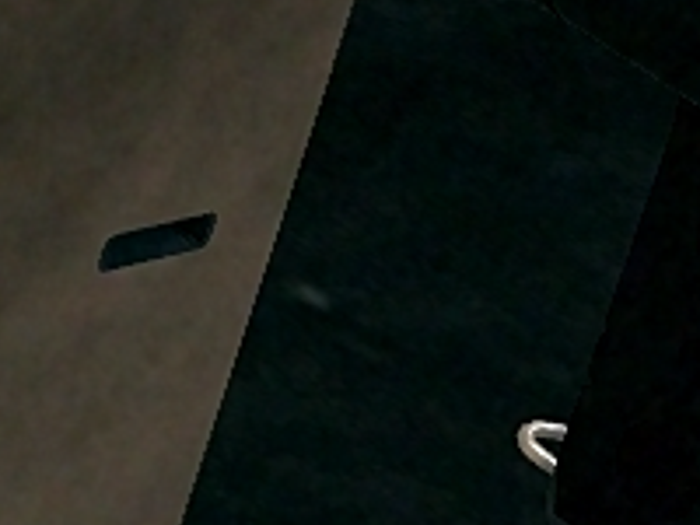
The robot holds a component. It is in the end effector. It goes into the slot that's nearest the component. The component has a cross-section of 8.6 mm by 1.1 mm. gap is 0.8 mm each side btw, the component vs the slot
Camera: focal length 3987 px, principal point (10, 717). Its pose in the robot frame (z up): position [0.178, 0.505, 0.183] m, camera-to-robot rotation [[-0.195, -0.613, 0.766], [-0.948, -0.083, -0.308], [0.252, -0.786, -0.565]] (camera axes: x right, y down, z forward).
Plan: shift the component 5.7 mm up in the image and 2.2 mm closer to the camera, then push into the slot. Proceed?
No. That move goes the wrong way. Swing the component's tail end 2.2° down in the image, pivoting on its leading end. Twist it 9.3° counterclockwise, as seen from its tail end. Move the component 5.7 mm down in the image and 2.2 mm closer to the camera. Then push it straight in.
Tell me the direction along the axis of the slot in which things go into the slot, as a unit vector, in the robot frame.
[0.87, 0.50, 0.00]
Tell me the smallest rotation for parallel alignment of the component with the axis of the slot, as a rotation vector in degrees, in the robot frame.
[1, -2, 0]
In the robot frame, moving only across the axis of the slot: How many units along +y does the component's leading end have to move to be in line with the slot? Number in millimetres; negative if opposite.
+4.2
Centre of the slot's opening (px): (158, 241)
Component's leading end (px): (531, 425)
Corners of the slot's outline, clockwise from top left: (112, 237), (212, 214), (202, 246), (102, 270)
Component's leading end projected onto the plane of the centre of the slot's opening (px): (218, 189)
